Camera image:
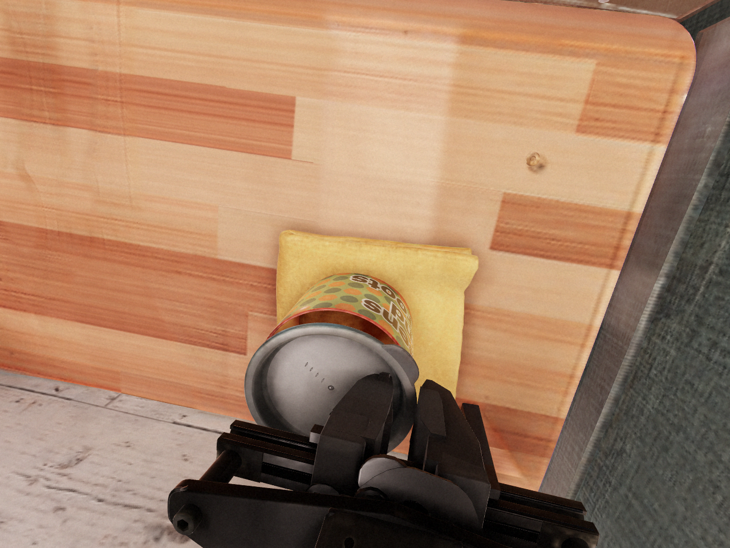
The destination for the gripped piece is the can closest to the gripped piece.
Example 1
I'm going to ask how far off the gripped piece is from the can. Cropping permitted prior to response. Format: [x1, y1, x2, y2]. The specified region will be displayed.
[140, 268, 420, 548]
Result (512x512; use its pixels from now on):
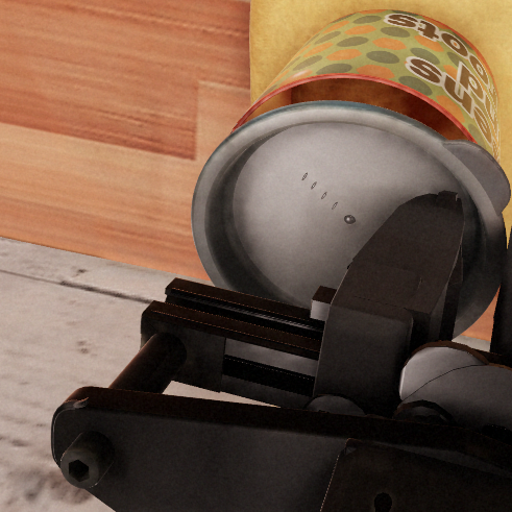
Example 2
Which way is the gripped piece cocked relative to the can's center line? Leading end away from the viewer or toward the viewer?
Toward
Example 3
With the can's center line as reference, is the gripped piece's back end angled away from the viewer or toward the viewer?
Away
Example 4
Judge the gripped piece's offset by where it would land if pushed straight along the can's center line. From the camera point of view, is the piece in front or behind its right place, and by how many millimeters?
Behind, 1.6 mm
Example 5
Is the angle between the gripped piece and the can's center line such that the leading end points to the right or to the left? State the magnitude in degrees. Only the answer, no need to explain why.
Left, 3°
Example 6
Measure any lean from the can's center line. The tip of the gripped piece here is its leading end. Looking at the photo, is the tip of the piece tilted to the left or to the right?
To the left.
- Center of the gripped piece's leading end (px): (351, 223)
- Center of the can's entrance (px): (354, 208)
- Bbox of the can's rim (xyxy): [220, 79, 493, 323]
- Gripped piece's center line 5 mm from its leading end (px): (346, 239)
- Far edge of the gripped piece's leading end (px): (317, 311)
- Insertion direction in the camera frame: [0.13, -0.28, 0.95]
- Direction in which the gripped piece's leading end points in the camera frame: [0.11, -0.37, 0.92]
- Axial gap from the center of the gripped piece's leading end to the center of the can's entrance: 3.2 mm
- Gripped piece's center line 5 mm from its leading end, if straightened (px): (346, 237)
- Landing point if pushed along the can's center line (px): (354, 214)
